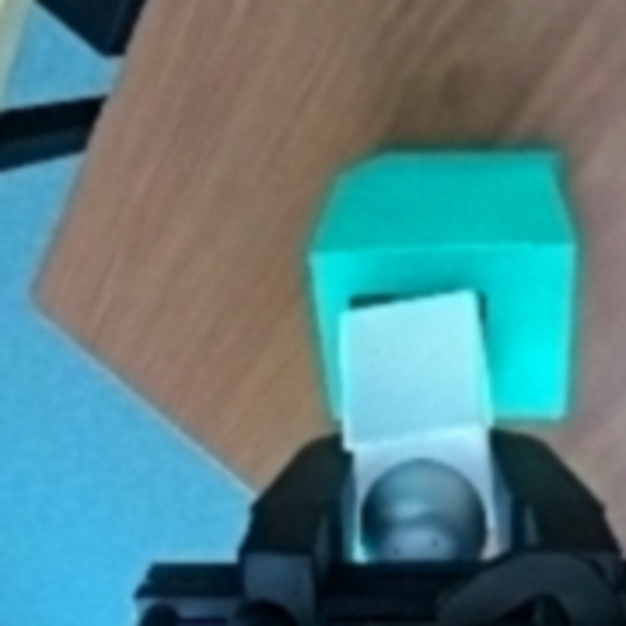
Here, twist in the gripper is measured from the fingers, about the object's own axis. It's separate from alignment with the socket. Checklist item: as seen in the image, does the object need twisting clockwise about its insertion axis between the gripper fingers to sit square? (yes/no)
Yes

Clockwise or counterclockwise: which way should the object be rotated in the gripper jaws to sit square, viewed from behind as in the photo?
Clockwise

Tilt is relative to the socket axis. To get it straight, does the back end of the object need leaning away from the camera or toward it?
Away from the camera

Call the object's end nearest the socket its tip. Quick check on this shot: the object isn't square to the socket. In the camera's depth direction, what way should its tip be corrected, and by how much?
Toward the camera, 2°

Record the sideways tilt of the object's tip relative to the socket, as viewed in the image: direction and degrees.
Left, 4°

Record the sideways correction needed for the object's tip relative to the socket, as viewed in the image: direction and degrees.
Right, 4°

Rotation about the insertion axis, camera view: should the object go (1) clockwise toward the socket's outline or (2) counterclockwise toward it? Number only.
1

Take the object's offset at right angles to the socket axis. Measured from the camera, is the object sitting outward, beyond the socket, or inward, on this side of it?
Inward

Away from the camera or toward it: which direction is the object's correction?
Away from the camera.
